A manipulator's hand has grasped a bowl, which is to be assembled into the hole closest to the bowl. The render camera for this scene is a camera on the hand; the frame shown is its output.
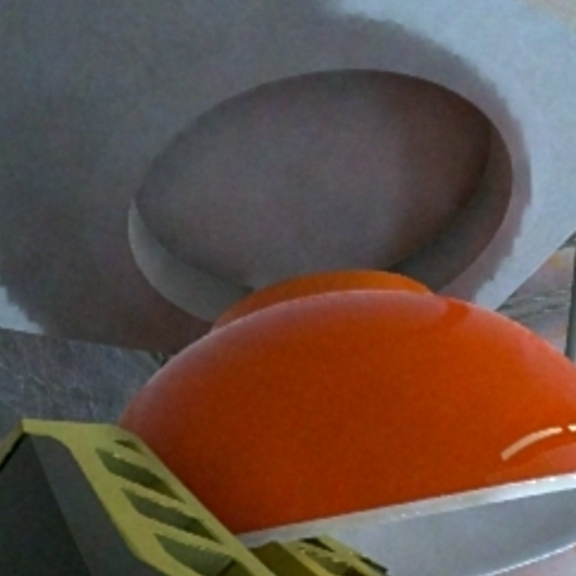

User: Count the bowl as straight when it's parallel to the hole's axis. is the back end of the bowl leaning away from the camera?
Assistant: yes

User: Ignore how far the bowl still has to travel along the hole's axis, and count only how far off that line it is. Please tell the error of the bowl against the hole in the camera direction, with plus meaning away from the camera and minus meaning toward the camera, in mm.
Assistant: +21.1 mm

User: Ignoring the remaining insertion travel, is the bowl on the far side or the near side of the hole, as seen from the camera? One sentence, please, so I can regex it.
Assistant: It is on the far side.

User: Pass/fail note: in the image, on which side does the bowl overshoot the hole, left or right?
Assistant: Left
